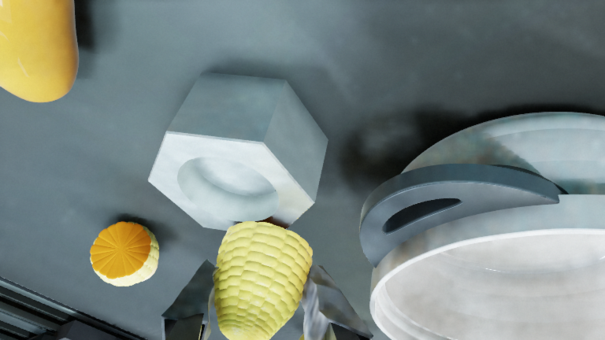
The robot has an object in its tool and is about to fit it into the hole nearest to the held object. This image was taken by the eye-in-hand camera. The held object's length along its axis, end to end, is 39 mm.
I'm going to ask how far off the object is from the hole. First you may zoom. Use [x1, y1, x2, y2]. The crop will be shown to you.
[160, 80, 420, 340]
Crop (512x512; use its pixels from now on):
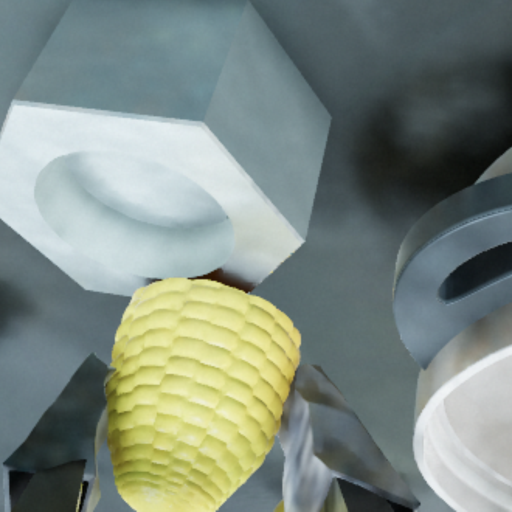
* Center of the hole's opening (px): (134, 220)
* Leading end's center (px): (215, 326)
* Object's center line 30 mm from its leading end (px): (176, 467)
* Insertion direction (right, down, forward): [0.19, -0.74, 0.64]
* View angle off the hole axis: 56°
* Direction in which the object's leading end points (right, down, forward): [0.19, -0.75, 0.64]
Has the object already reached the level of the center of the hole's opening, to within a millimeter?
No
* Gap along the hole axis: 4 mm
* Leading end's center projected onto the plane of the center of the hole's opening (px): (219, 310)
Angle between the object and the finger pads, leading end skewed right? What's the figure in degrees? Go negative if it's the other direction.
13
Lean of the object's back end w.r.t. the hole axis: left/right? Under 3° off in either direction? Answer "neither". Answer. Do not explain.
neither
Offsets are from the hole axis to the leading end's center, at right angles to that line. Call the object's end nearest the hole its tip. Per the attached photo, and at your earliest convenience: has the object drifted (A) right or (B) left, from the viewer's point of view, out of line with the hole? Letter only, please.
A
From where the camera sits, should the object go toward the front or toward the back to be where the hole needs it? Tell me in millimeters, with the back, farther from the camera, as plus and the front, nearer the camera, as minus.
-22 mm
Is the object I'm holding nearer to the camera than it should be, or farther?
It's farther than it should be.
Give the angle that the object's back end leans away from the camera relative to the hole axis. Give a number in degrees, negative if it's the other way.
0
